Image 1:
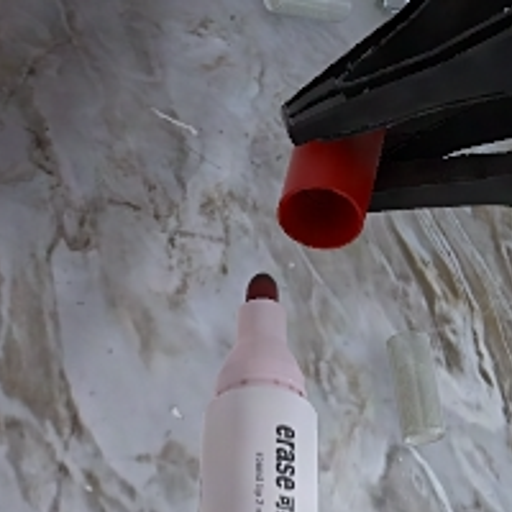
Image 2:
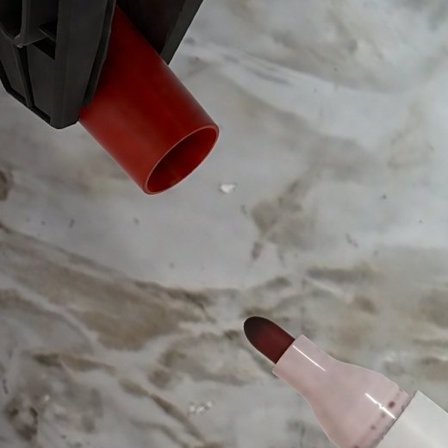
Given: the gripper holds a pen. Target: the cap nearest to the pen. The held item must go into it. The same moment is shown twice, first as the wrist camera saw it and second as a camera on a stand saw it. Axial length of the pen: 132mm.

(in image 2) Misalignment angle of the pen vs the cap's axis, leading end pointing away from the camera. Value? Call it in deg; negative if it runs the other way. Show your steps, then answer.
If it were straight, the pen would be seen about 81° from end-on
It's seen about 82° from end-on
Its tail end leans 82 - 81 = 1° farther from the camera, so its leading end points closer to the camera
Answer: -1
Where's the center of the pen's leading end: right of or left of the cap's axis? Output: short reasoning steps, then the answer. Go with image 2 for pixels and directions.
Leading end at (245, 320), cap at (182, 160)
Gap along the axis ≈ 26.2 mm
Pushed straight in, it lands at (132, 190)
Its miss has a component of 56.5 px left
Scale that way ≈ 6.5 px/mm
Offset = 56.5 / 6.5 = 8.7 mm
Answer: Left
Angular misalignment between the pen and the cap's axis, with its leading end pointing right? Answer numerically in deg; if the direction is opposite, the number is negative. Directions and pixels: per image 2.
-11
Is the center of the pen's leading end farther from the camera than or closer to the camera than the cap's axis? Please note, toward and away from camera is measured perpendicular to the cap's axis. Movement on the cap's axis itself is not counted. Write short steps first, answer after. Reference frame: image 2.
Image 2: leading end at (245, 320), cap at (182, 160)
Image 1: leading end at (262, 274), cap at (320, 218)
Let g be the gap along the axis, d the offset away from image 2's camera, and s the offset to the right in image 2
s ≈ -8.7 mm
In image 2 it looks 23.2 mm out along the axis: 0.95 g + 0.32 d + 0.01 s = 23.2
In image 1 it looks 10.5 mm out along the axis: 0.62 g + 0.73 d + 0.27 s = 10.5
Solving: g = 26.0 mm, d = -4.5 mm
Answer: Closer
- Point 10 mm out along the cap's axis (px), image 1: (312, 252)
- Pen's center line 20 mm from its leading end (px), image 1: (260, 378)
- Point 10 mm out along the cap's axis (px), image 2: (223, 208)
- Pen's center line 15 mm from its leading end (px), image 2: (323, 382)
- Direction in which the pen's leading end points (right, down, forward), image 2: [-0.78, -0.62, 0.03]
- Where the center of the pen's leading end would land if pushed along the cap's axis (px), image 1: (289, 179)
